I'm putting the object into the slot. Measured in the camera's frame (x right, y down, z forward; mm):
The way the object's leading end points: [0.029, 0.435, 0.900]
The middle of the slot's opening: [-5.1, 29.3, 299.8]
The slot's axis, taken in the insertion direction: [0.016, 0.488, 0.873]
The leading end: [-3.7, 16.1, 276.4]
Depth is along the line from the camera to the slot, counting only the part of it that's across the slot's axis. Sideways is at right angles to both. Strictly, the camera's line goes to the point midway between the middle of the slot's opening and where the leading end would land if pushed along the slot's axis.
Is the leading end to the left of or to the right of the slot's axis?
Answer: right

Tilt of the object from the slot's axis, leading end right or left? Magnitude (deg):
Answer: 1° right

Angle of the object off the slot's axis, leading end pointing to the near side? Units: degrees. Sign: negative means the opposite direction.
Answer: -3
